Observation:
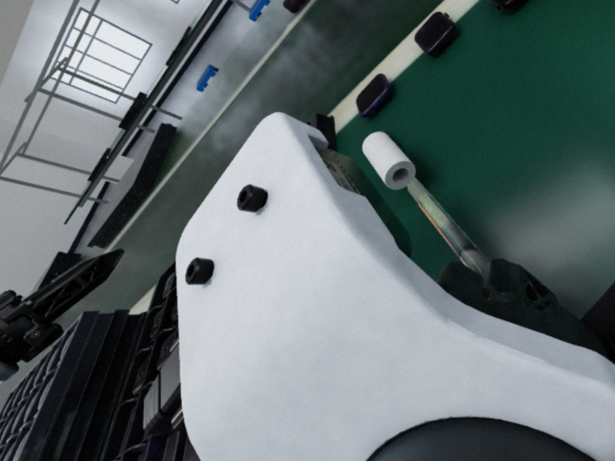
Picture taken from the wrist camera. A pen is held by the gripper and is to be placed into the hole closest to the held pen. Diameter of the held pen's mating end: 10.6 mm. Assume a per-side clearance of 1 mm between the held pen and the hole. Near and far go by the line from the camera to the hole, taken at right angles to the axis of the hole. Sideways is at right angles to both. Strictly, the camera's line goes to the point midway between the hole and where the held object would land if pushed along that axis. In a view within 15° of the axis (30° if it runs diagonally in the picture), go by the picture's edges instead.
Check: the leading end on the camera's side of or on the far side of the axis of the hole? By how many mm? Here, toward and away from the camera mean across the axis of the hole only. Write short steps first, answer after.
Leading end at (413, 185), hole at (400, 175)
Gap along the axis ≈ 19.7 mm
Pushed straight in, it lands at (400, 170)
Its miss has a component of 4.1 px towards the camera
Scale that way ≈ 1.02 px/mm
Offset = 4.1 / 1.02 = 4.0 mm
Answer: 4.0 mm to the camera's side
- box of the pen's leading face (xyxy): [406, 179, 419, 191]
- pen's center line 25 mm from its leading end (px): (431, 207)
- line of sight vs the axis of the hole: 42°
